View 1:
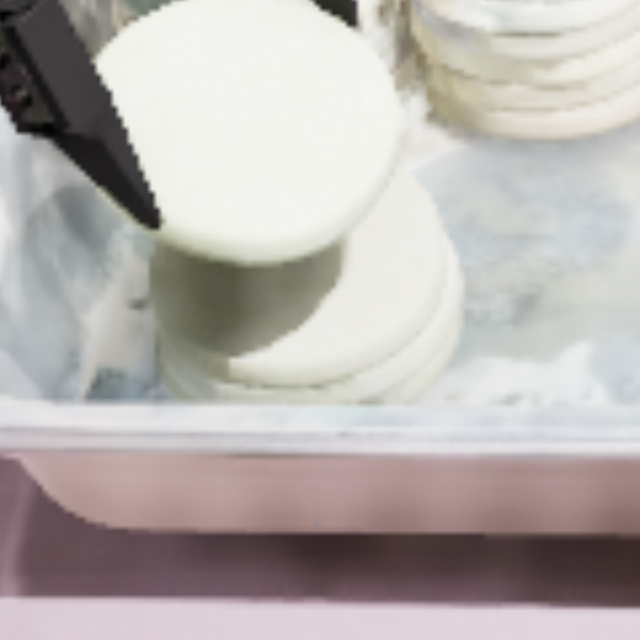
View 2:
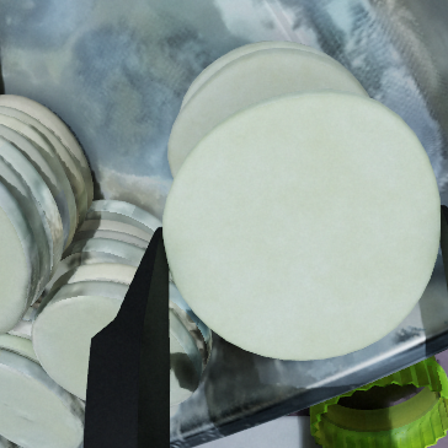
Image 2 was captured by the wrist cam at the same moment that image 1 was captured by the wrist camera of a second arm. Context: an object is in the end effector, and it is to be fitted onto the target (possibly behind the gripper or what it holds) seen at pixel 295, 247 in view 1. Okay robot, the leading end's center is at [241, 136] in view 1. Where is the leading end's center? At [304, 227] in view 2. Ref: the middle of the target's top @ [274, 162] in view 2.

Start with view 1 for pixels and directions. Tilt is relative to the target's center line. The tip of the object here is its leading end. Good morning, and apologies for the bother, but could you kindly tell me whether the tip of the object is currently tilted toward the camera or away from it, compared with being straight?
Away
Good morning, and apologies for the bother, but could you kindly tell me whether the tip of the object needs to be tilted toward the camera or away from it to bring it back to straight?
Toward
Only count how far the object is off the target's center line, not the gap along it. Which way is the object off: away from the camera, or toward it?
toward
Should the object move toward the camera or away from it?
away
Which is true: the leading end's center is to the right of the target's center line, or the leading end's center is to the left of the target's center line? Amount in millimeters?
Left, 7.5 mm
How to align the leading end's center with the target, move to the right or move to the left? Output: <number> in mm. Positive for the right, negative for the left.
+7.5
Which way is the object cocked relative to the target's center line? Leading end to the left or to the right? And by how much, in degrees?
Left, 8.8°
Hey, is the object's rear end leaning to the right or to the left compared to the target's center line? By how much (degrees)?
Right, 8.8°
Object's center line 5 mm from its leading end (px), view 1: [241, 121]
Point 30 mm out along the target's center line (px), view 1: [277, 150]
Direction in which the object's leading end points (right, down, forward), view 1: [-0.23, 0.62, 0.75]
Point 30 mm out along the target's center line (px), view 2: [269, 207]
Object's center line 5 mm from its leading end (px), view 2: [304, 234]
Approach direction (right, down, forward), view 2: [-0.09, -0.53, 0.85]
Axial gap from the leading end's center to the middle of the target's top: 41.1 mm
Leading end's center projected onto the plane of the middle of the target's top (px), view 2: [303, 162]
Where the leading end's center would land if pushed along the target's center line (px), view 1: [268, 271]
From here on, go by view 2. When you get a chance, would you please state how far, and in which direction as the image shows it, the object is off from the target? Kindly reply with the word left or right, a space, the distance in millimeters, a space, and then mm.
right 9.9 mm
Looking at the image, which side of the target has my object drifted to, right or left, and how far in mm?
Right, 9.9 mm
